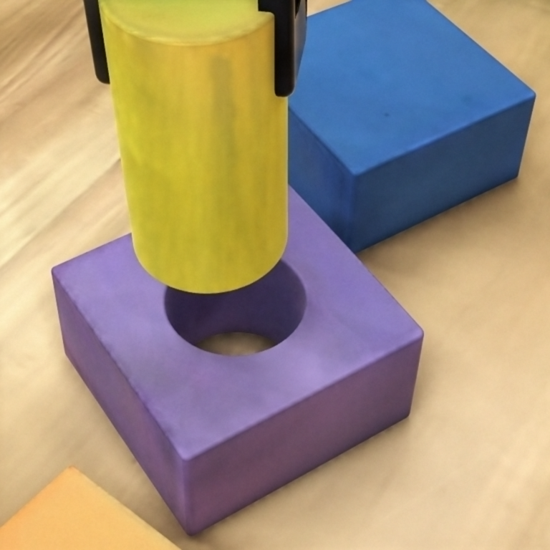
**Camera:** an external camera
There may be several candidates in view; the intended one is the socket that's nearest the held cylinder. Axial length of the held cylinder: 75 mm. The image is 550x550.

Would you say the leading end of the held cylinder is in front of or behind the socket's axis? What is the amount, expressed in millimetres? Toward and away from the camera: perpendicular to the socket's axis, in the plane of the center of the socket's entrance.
9.3 mm in front
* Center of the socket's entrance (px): [235, 299]
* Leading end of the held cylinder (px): [210, 236]
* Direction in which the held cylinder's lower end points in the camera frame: [0.01, 0.66, 0.75]
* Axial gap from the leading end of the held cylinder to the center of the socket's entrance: 35.0 mm
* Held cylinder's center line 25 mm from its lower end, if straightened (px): [208, 162]
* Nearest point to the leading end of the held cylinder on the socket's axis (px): [235, 209]
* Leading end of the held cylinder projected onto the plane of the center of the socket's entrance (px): [212, 325]
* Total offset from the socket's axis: 11.3 mm
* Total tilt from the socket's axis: 1.8 degrees
